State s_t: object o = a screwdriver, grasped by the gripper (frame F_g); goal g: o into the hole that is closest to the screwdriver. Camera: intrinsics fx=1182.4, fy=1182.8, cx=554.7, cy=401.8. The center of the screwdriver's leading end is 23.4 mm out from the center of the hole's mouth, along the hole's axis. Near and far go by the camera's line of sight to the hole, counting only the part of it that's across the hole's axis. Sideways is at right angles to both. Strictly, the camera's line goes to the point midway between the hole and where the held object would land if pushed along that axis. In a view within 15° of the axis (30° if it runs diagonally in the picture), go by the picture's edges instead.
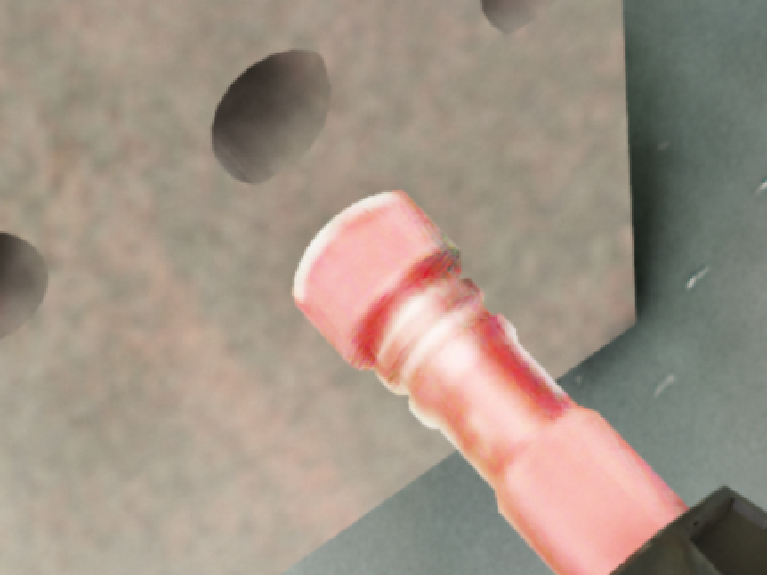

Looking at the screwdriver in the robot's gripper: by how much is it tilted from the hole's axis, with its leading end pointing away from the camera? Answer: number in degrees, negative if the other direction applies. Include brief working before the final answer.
If it were straight, the screwdriver would be seen about 51° from end-on
It's seen about 62° from end-on
Its tail end leans 62 - 51 = 11° further from the camera, so its leading end points nearer to the camera
Answer: -11

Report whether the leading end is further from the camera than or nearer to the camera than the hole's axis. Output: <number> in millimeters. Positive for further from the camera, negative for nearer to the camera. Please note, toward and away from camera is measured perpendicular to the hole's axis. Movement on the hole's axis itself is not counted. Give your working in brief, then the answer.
Leading end at (344, 246), hole at (273, 117)
Gap along the axis ≈ 23.4 mm
Pushed straight in, it lands at (228, 117)
Its miss has a component of 30.4 px nearer to the camera
Scale that way ≈ 7.06 px/mm
Offset = 30.4 / 7.06 = 4.3 mm
Answer: -4.3
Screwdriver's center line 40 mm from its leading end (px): (619, 546)
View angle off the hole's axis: 44°
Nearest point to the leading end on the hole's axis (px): (390, 242)
